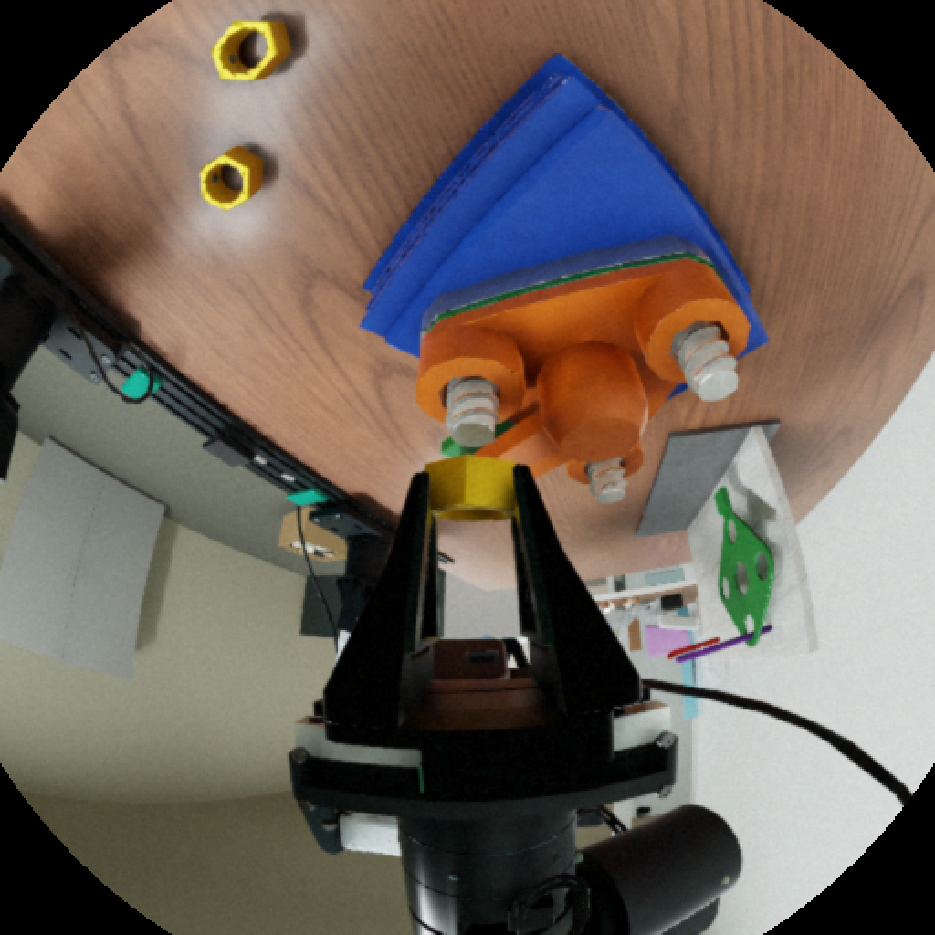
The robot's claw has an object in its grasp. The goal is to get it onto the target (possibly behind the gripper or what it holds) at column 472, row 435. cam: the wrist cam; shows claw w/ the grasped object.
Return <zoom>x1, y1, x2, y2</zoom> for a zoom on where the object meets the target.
<zoom>360, 380, 550, 570</zoom>
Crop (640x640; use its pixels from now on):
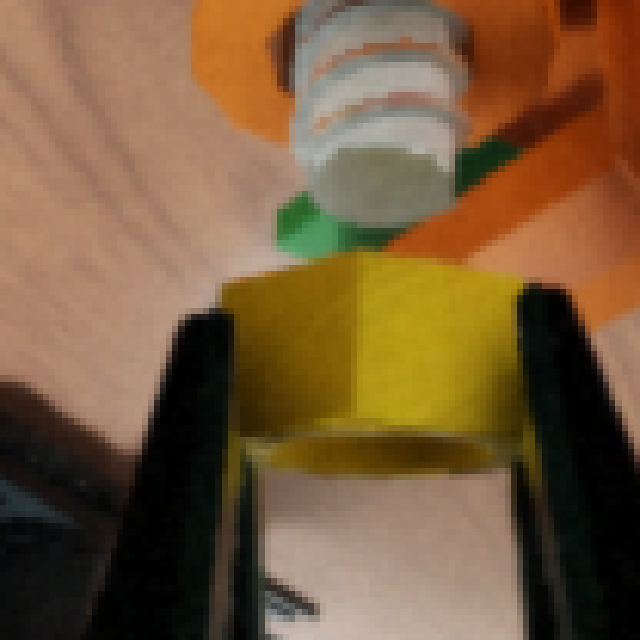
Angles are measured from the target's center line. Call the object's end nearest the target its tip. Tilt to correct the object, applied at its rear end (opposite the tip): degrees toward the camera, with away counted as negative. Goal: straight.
12°
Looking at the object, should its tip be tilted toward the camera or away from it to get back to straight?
away
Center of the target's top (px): [380, 189]
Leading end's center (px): [378, 302]
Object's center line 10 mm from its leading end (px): [378, 397]
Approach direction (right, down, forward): [0.01, -0.87, 0.49]
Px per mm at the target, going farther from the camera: 5.2
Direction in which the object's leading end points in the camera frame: [0.01, -0.95, 0.30]
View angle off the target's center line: 56°
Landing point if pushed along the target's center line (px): [379, 190]
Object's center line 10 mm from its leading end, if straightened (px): [378, 391]
